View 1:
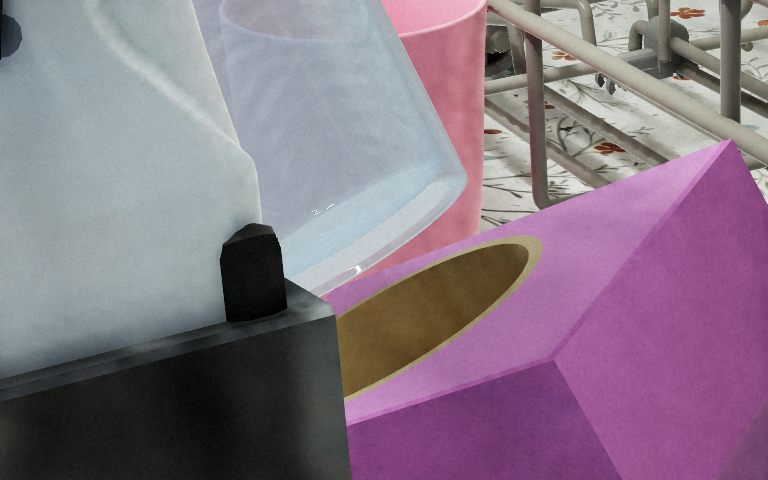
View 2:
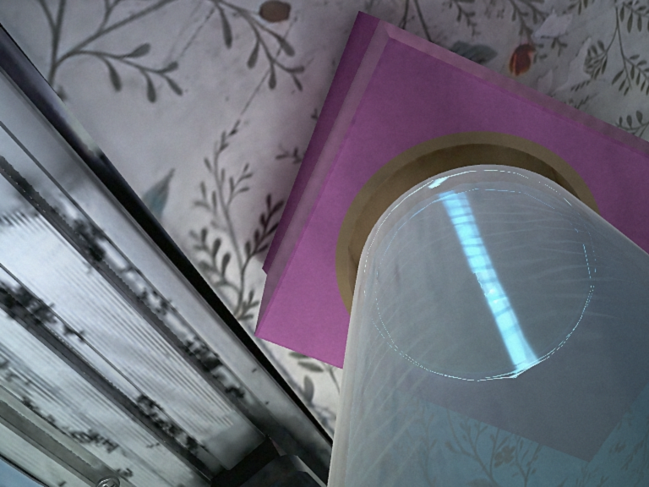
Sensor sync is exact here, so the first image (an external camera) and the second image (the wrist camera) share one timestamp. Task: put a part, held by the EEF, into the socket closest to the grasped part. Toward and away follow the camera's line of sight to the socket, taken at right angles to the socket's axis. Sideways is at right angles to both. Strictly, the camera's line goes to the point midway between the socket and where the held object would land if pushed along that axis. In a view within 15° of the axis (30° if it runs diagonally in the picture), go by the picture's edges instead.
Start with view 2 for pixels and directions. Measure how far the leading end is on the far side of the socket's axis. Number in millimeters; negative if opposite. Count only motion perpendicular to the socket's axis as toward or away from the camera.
-3.5

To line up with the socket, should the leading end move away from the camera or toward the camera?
away

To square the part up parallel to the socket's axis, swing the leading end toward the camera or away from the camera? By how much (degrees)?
toward, 1°

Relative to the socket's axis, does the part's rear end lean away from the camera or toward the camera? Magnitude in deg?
toward, 1°

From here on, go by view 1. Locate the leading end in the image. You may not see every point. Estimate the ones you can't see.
(343, 254)

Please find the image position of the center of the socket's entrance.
(387, 329)

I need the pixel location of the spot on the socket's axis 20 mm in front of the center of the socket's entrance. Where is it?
(343, 255)

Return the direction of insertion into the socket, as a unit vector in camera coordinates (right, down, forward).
[0.50, 0.85, 0.20]

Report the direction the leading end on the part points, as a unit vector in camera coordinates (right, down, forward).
[0.51, 0.84, 0.18]

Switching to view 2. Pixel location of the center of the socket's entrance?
(468, 262)

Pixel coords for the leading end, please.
(478, 280)

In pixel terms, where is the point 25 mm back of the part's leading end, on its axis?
(495, 324)

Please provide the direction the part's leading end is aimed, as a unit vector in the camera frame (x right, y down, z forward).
[0.03, -0.38, 0.92]

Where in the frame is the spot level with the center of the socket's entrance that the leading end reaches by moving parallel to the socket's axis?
(466, 251)

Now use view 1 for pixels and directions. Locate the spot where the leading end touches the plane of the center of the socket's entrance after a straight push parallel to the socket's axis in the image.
(386, 325)
